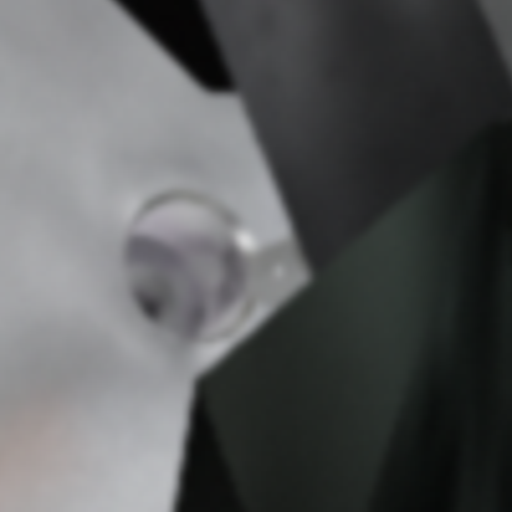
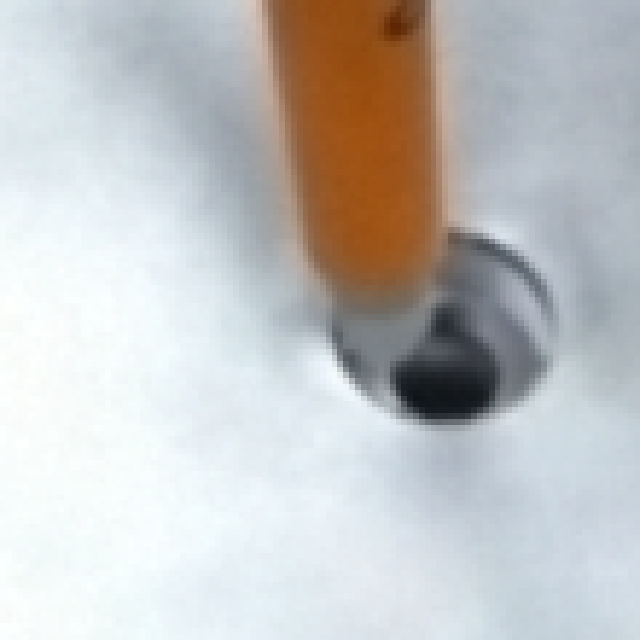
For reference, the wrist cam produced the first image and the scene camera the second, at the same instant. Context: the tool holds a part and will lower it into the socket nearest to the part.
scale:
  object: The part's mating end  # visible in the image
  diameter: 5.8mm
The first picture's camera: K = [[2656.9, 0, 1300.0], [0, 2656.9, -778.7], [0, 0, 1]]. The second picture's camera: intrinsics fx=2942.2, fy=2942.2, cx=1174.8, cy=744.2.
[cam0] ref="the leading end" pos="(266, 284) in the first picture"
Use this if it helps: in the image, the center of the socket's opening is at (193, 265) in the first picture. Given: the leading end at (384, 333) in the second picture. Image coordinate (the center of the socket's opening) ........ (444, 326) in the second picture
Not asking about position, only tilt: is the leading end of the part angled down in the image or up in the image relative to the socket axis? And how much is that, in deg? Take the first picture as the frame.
0 degrees
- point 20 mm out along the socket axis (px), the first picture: (354, 152)
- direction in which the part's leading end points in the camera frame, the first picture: [-0.76, 0.56, 0.32]
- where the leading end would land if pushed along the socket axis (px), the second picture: (386, 375)
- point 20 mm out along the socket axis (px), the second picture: (444, 155)
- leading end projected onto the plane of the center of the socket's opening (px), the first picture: (223, 314)
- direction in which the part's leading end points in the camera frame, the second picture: [-0.19, 0.35, 0.92]
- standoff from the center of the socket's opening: 5 mm

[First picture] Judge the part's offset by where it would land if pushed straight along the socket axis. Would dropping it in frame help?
No

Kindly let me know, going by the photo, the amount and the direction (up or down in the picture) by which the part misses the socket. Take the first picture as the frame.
Down, 5 mm
